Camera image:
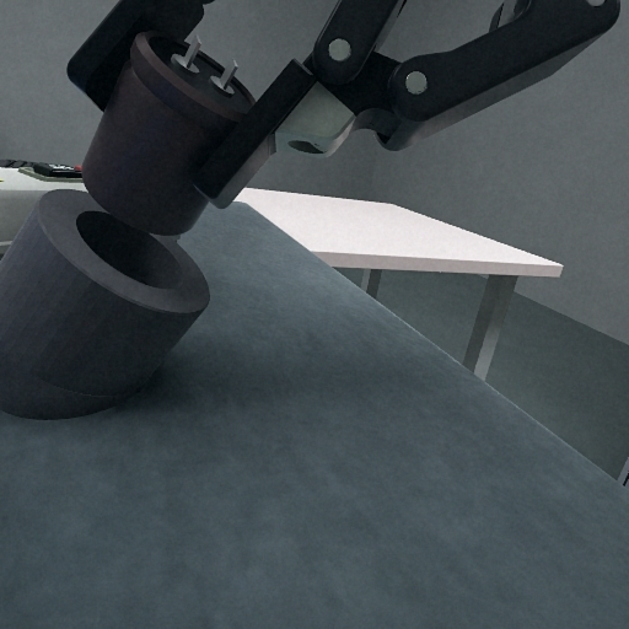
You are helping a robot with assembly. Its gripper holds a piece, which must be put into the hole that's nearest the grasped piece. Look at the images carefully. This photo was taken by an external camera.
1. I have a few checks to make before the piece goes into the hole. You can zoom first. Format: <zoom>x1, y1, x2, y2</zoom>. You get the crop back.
<zoom>0, 20, 380, 400</zoom>
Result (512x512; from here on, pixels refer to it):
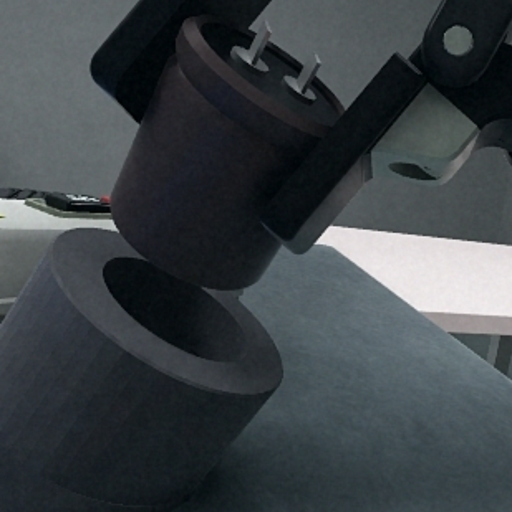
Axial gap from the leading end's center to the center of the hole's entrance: 15.3 mm
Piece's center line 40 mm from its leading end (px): (279, 67)
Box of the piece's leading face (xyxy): [107, 184, 262, 293]
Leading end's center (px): (190, 237)
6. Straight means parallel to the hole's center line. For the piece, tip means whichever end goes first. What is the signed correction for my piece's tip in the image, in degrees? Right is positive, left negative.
-5°
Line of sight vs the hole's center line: 66°
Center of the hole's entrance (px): (180, 308)
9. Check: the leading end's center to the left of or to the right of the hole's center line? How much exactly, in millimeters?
Left, 6.6 mm
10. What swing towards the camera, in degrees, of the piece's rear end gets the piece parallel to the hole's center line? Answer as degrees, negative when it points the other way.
-12
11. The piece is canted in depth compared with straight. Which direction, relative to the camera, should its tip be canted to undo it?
Toward the camera
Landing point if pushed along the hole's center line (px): (152, 292)
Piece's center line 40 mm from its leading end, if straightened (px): (301, 76)
